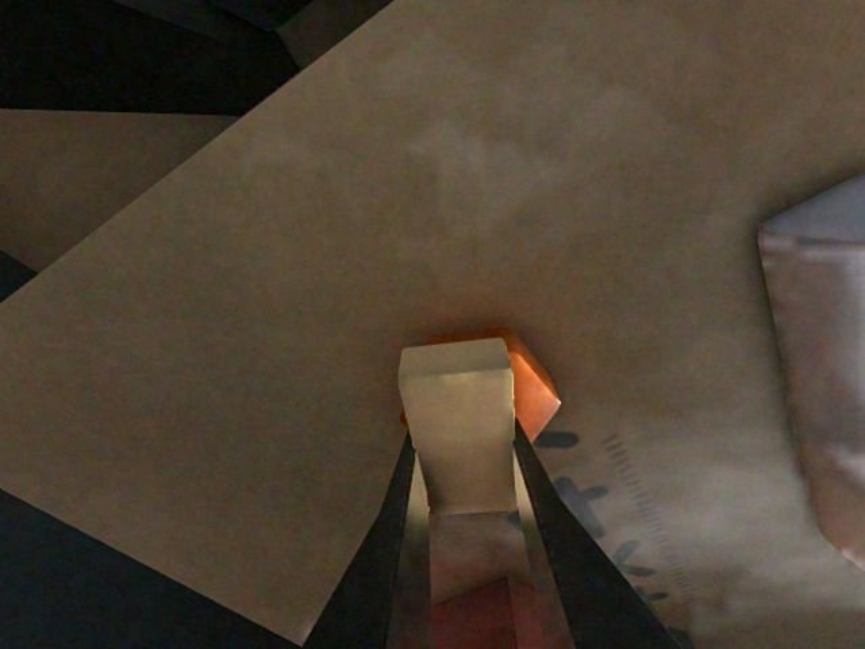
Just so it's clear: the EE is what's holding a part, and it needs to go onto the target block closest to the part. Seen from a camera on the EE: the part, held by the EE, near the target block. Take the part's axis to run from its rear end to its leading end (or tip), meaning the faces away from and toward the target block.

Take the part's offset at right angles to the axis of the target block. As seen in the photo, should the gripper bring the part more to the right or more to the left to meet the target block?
It should bring it more to the right.
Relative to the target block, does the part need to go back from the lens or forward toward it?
Back from the lens, 2.4 mm.
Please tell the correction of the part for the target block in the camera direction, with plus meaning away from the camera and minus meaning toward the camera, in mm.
+2.4 mm
